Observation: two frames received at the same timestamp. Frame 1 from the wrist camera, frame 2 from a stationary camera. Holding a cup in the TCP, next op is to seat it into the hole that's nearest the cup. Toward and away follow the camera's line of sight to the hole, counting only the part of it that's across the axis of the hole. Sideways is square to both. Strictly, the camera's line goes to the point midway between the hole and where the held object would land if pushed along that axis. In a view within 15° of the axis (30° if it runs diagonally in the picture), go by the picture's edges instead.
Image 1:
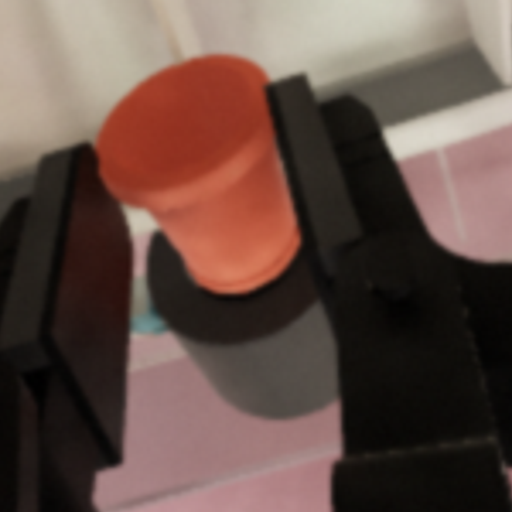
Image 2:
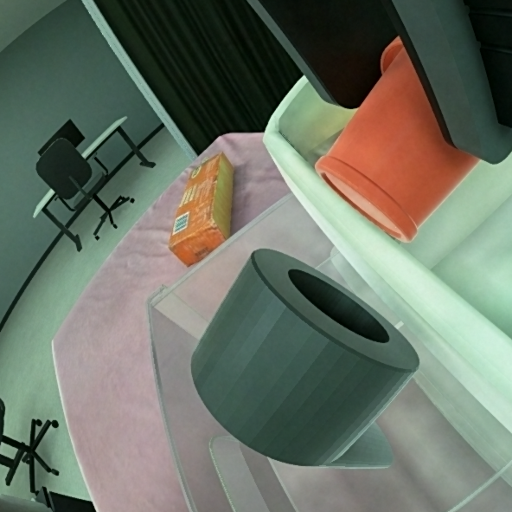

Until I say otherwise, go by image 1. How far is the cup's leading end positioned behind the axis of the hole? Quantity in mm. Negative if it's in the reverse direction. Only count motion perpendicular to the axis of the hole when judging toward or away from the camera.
-16.9
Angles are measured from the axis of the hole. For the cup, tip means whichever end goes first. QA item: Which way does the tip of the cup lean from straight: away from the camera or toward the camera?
The tip leans 5° toward the camera.
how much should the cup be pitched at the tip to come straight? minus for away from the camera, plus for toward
-5°
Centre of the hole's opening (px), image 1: (245, 236)
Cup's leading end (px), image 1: (245, 240)
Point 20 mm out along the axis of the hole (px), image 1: (209, 175)
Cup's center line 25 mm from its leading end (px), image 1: (191, 136)
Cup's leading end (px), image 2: (360, 206)
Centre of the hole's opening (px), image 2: (339, 304)
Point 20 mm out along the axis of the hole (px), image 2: (391, 230)
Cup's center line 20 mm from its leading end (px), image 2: (427, 123)
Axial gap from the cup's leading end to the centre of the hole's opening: 19.6 mm
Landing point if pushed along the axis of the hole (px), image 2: (297, 298)
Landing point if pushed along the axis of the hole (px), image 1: (280, 301)
